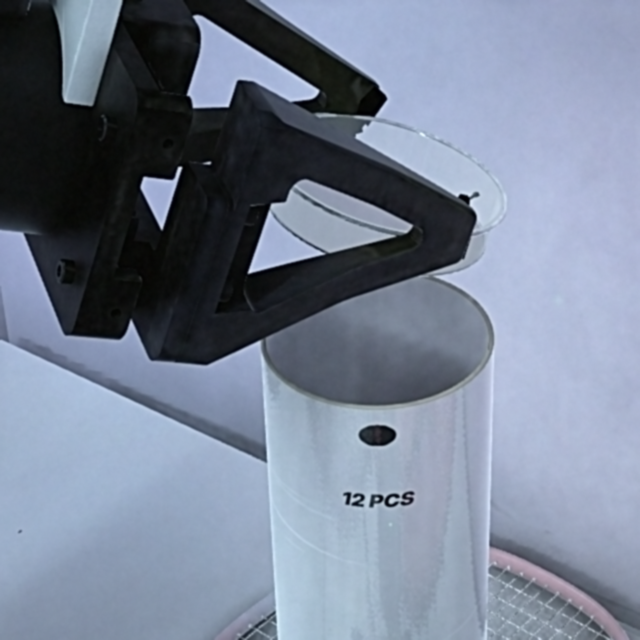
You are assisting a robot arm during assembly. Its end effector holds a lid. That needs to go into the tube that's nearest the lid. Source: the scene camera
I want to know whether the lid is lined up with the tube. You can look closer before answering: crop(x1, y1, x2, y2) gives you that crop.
crop(210, 150, 590, 530)
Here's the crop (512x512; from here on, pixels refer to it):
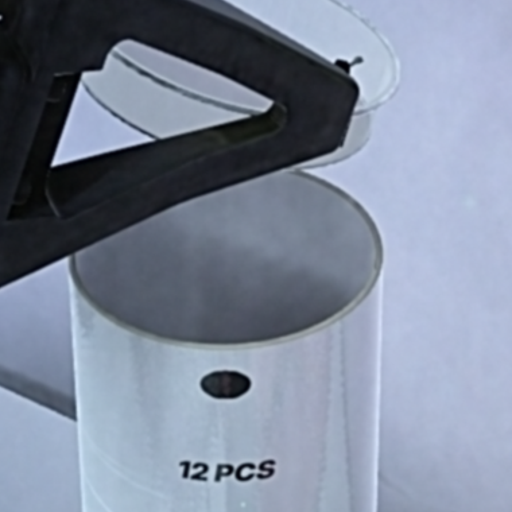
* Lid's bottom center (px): [222, 88]
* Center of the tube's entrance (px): [225, 249]
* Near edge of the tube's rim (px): [226, 343]
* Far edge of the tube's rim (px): [223, 163]
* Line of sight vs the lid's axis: 63.6°

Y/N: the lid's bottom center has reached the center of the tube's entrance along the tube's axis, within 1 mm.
No
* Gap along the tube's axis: 40.3 mm
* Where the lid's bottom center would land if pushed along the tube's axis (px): [225, 251]

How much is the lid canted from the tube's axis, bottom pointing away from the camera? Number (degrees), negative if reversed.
-5.7

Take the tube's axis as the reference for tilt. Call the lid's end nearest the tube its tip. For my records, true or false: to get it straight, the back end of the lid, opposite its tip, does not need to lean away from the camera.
True

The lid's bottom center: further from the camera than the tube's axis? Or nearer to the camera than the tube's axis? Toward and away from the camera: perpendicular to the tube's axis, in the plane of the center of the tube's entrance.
Nearer

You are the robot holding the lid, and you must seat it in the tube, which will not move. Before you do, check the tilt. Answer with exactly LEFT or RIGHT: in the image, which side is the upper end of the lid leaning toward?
RIGHT

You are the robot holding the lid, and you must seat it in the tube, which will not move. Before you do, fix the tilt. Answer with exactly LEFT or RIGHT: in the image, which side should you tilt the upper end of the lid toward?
LEFT
